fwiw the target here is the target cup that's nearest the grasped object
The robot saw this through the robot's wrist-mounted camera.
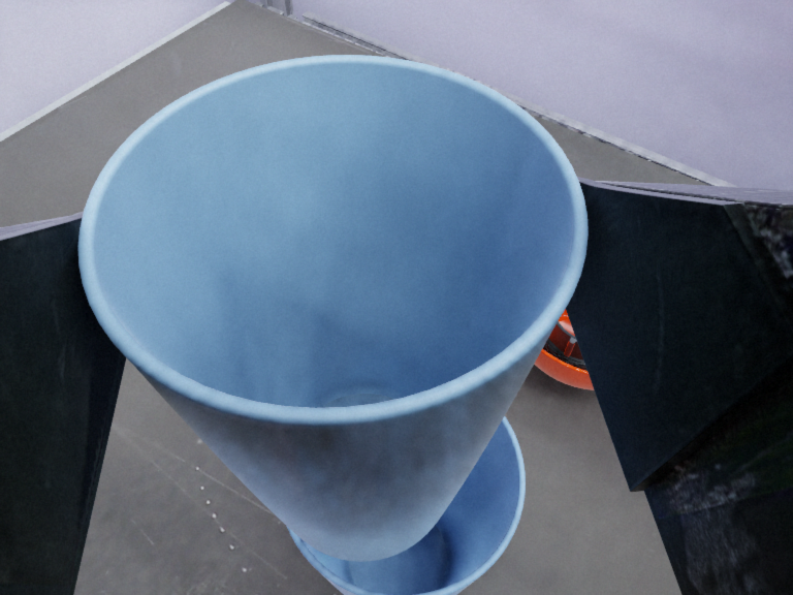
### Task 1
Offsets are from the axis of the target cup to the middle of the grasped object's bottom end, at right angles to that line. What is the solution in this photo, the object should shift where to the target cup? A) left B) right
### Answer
B

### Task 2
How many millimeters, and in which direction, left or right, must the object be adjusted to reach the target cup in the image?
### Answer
12.5 mm, right

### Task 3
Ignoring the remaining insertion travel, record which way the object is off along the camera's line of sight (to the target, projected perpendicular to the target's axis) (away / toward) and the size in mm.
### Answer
Toward, 8.0 mm

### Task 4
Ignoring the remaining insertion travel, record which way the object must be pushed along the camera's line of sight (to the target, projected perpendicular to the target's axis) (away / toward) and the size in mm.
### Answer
Away, 8.0 mm
